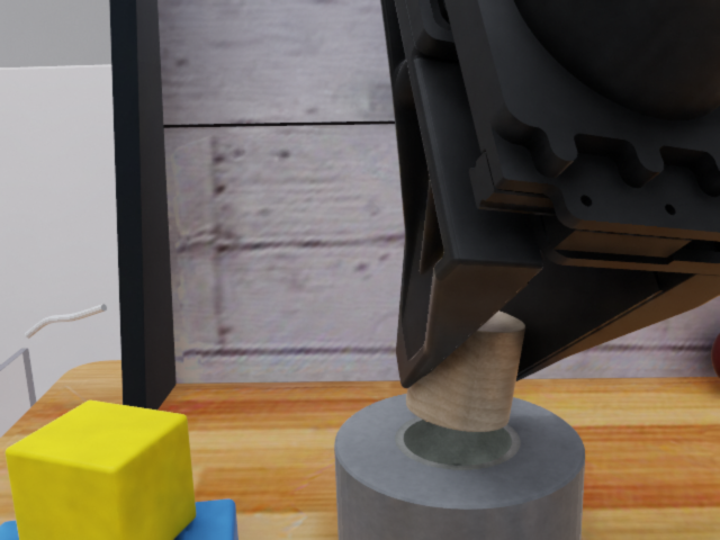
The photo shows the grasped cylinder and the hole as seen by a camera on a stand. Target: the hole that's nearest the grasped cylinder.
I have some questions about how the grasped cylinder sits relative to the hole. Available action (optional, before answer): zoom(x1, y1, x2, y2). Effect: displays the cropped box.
zoom(370, 300, 590, 520)
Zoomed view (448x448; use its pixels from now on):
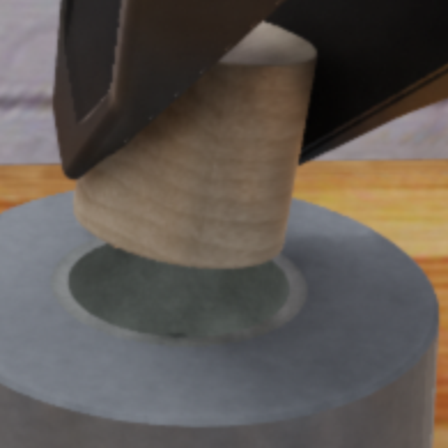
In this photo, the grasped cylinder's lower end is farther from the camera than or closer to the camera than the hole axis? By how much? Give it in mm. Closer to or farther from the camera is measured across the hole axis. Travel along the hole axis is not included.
Closer, 0.4 mm
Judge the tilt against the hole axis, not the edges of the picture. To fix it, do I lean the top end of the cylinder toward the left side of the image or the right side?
Left side
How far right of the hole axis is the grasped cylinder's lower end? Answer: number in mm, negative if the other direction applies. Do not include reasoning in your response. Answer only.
-0.2
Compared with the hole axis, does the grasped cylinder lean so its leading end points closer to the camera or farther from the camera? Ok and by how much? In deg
Closer, 4 degrees
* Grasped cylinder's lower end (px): (176, 225)
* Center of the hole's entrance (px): (177, 281)
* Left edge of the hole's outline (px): (68, 278)
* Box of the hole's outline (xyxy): [67, 233, 289, 337]
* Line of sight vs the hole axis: 63 degrees
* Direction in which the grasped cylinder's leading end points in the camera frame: [-0.13, 0.97, 0.19]
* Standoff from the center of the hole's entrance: 9.2 mm
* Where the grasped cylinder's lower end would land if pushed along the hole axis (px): (176, 282)
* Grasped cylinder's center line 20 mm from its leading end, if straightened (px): (177, 94)
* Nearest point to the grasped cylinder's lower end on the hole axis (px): (177, 223)
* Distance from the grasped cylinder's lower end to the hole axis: 0.4 mm
